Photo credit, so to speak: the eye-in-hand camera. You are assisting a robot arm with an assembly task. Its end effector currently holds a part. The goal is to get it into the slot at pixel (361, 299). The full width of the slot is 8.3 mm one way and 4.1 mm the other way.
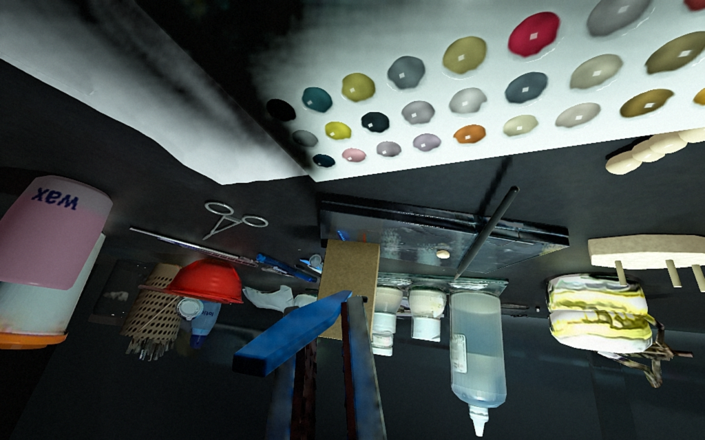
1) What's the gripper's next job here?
Tilt the part's tail end 12° toward the top of the picture, pivoting on its leading end. Roll it 4° clockwise, as seen from its tail end. Shift the part 7.8 mm right and 2.9 mm toward the bottom of the picture. Then guide it straight in.
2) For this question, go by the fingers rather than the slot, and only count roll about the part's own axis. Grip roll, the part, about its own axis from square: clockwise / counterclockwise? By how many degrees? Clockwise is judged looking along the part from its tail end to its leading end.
clockwise, 11°
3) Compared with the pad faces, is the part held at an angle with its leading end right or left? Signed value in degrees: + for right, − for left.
0
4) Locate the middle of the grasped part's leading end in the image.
(347, 292)
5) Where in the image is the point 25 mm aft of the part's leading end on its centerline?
(342, 295)
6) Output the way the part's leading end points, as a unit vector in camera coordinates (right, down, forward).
[0.08, 0.20, 0.98]
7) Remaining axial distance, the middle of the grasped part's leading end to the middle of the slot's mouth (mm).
Can't tell exactly from nearly end-on: probably 0 to 17 mm. A side view would settle it.
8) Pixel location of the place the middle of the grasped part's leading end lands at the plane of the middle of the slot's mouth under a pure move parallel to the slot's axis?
(349, 294)
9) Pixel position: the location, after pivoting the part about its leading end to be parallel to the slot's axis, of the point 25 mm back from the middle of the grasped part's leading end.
(341, 285)
